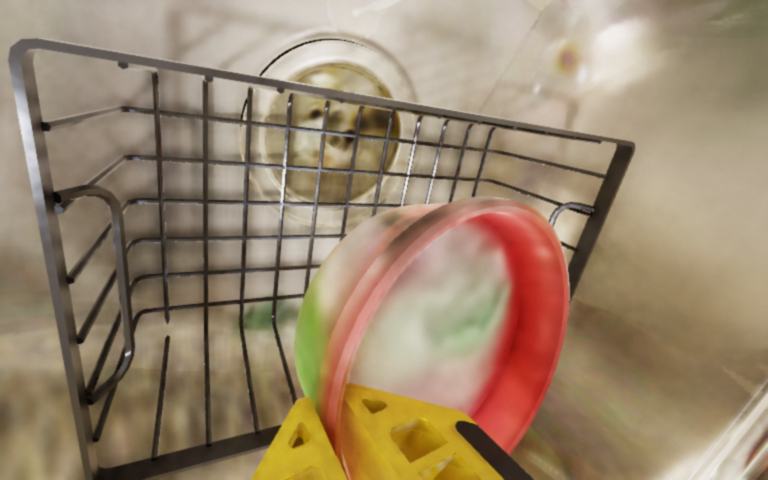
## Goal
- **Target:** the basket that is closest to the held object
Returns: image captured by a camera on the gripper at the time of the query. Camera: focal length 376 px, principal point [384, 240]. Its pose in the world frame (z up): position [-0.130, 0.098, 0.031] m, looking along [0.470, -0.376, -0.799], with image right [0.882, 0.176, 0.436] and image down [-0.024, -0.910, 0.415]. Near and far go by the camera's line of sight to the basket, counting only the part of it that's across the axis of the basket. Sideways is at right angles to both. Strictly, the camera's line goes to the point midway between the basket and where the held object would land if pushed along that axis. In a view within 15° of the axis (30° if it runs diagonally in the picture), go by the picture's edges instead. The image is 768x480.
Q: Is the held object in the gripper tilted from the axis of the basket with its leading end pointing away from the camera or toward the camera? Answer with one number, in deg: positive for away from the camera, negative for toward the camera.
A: +2.8
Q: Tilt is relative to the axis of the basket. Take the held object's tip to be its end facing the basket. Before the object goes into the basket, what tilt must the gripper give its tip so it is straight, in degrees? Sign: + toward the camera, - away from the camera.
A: +2.8°
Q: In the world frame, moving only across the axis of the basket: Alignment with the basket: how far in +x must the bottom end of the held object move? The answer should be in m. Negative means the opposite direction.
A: +0.0116
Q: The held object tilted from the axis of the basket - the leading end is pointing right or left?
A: left
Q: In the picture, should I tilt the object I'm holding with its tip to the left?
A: No
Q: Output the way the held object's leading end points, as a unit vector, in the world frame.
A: [-0.13, -0.20, -0.97]
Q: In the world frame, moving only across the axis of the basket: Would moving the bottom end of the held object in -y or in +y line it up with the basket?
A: +y
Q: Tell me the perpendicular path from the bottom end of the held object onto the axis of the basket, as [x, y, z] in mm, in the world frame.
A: [11.6, 3.3, 0.0]
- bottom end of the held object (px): [403, 318]
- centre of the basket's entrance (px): [400, 280]
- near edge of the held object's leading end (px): [334, 245]
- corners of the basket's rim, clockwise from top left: [28, 43], [619, 142], [529, 362], [98, 471]
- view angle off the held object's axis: 45.9°
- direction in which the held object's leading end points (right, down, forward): [-0.57, -0.22, 0.79]
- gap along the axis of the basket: 0.0256 m
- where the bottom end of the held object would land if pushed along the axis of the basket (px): [378, 288]
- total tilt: 13.5°
